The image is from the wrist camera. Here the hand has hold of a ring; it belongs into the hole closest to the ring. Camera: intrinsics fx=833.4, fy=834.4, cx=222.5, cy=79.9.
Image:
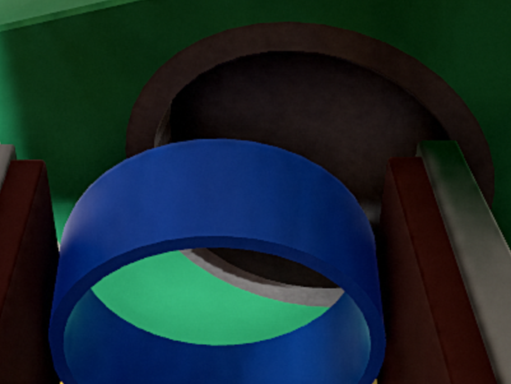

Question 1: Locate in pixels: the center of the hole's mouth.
(301,181)
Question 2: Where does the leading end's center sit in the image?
(218,256)
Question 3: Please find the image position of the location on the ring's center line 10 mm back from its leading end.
(217,334)
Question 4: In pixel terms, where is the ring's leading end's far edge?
(197,352)
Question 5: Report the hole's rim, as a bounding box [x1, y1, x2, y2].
[154, 51, 460, 288]
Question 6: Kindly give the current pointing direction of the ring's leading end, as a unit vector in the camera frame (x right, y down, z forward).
[0.01, -0.58, 0.81]
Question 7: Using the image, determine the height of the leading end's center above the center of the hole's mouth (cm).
1.15
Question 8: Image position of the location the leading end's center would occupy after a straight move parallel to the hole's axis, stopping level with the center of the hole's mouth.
(239,185)
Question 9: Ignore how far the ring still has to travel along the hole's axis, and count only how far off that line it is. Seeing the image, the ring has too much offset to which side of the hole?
The left
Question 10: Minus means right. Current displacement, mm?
6.8 mm
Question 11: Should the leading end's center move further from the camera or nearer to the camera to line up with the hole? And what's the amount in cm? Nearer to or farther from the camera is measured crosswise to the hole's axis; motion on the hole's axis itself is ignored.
0.31 cm nearer
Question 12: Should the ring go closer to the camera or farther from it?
Closer
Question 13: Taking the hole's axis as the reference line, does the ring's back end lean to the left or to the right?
right
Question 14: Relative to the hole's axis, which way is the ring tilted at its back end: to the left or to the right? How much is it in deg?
12 degrees right
